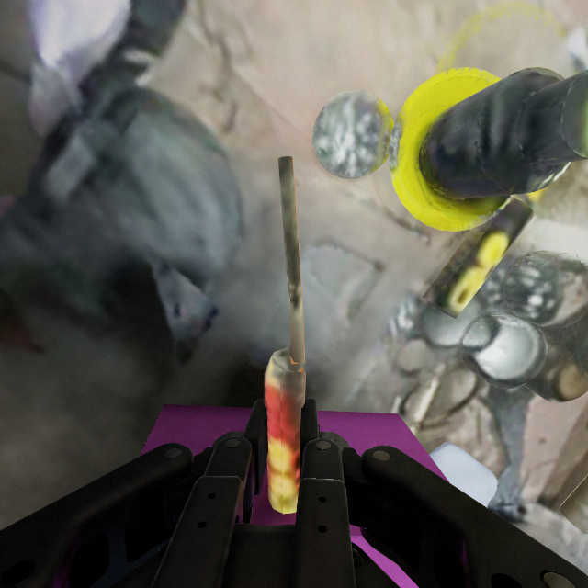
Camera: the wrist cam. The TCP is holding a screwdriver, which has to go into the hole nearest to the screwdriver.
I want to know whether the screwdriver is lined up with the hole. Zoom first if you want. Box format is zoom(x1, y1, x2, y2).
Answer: zoom(230, 360, 400, 530)
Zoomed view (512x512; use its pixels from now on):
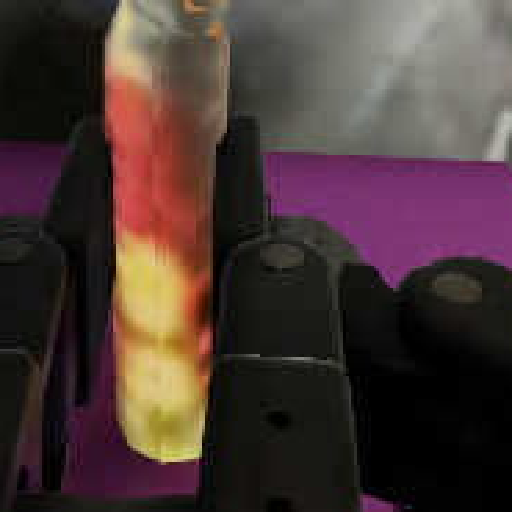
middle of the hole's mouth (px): (171, 407)
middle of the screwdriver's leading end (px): (174, 415)
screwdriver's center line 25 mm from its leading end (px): (169, 280)
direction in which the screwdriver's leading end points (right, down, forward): [0.02, 0.97, 0.23]
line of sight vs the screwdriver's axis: 46°
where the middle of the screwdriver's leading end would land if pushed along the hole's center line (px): (172, 427)
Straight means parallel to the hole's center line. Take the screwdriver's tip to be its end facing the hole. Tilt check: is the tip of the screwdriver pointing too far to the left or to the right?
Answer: right
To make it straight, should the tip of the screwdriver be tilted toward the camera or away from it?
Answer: The tip should be tilted 2° toward the camera.
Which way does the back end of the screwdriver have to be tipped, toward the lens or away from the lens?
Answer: Away from the lens
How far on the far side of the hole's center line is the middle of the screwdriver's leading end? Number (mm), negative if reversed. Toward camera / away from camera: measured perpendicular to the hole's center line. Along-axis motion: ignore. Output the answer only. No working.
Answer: -4.0
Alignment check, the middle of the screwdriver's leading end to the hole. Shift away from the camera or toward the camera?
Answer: away
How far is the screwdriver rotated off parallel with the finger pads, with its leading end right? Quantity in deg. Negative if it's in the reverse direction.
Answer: 1
